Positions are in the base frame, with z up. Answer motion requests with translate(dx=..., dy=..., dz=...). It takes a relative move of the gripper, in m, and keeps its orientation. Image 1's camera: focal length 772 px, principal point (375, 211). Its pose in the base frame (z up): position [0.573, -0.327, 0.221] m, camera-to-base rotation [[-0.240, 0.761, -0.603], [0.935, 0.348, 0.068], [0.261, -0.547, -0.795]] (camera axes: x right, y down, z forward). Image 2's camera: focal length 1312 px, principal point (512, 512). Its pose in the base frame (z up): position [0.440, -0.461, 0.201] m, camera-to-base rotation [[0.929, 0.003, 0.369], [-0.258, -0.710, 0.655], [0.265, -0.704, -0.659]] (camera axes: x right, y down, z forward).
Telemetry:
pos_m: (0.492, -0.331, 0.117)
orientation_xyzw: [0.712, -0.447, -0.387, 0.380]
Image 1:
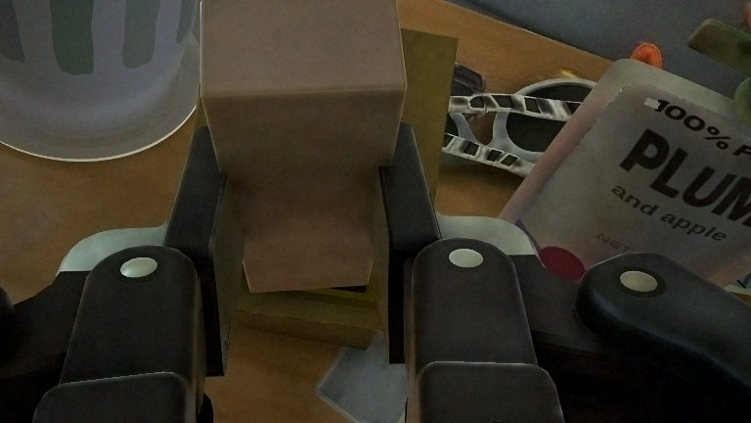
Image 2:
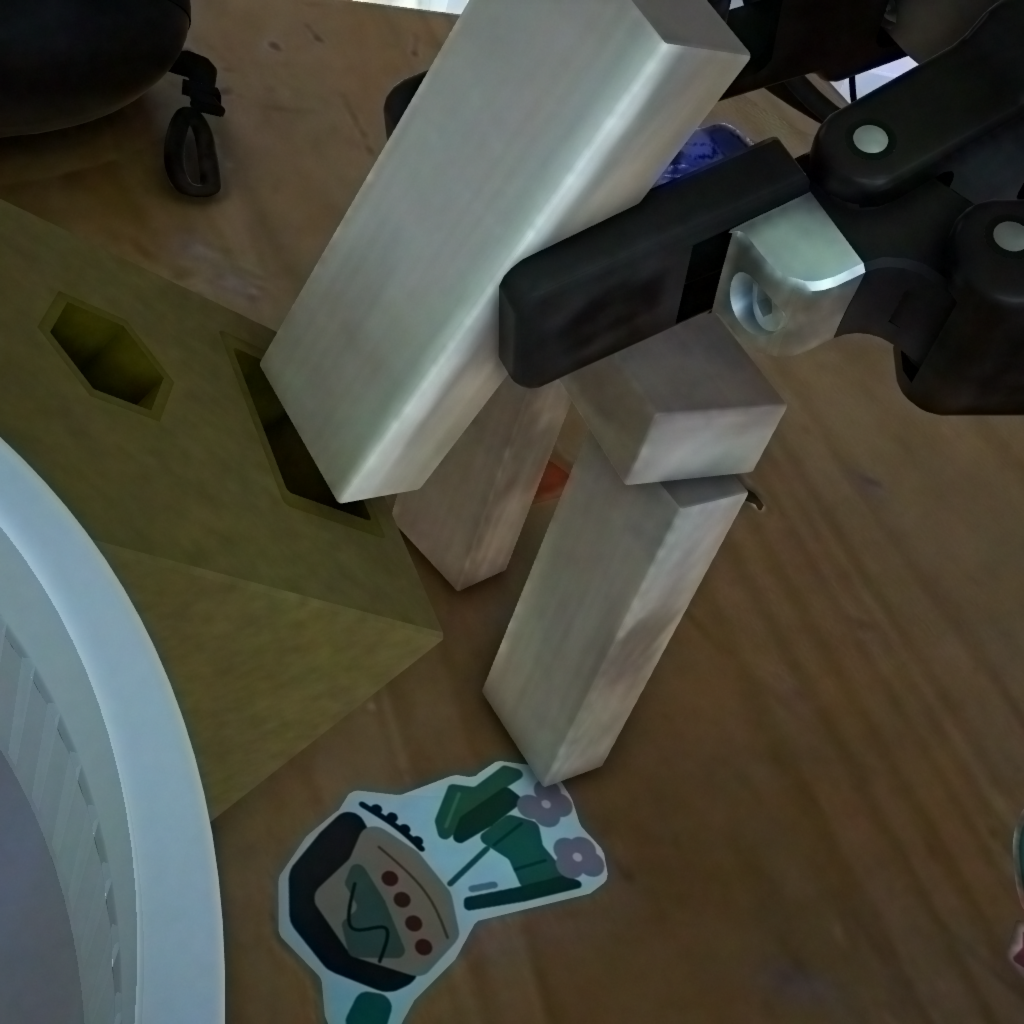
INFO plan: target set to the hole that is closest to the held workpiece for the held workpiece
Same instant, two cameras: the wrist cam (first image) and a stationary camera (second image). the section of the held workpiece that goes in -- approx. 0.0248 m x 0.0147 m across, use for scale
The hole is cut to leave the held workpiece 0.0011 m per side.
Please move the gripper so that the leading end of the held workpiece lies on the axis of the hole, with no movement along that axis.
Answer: translate(dx=-0.001, dy=0.003, dz=0.001)
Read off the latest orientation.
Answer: [0.712, -0.447, -0.387, 0.380]
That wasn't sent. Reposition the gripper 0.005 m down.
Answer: translate(dx=0.000, dy=0.000, dz=-0.005)
